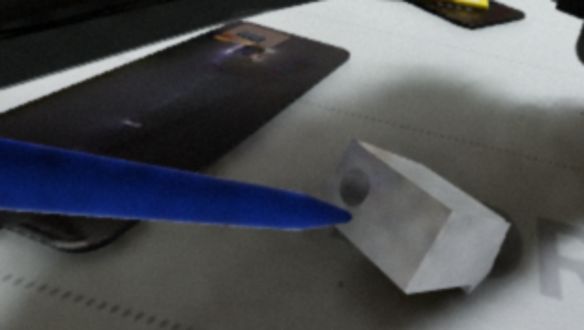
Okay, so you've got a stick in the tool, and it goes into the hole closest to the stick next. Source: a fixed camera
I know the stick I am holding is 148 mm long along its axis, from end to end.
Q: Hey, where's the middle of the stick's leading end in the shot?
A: (350, 217)
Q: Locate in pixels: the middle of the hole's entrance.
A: (354, 187)
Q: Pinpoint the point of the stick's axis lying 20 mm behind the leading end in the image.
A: (261, 206)
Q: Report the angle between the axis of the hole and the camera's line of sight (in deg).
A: 42
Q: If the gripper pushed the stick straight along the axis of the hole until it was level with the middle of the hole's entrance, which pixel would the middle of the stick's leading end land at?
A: (367, 219)
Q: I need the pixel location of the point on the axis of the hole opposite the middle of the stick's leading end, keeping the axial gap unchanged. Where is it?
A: (337, 183)
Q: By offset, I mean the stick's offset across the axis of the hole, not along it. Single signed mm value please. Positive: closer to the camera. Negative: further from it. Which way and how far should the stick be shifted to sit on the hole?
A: -4.9
